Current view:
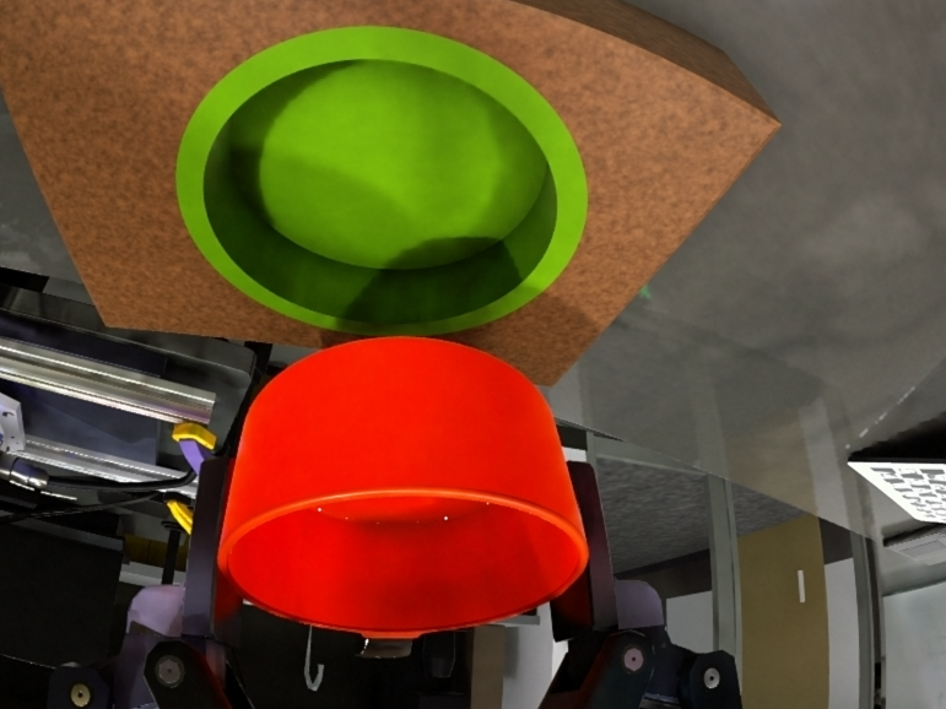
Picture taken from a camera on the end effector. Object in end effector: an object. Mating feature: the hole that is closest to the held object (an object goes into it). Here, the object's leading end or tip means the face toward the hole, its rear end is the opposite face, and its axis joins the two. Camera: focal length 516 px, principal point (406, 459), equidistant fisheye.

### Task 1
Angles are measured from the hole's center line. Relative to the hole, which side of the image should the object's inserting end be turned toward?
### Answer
Right
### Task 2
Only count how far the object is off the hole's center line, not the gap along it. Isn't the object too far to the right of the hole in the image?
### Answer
Yes
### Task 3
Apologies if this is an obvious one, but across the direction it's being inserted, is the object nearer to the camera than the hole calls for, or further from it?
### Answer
further
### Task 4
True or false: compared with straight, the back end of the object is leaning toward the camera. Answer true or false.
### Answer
true
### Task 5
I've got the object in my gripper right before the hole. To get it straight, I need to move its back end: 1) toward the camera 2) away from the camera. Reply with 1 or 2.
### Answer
2
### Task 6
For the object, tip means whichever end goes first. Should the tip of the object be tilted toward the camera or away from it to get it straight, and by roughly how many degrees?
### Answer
Toward the camera, 14°
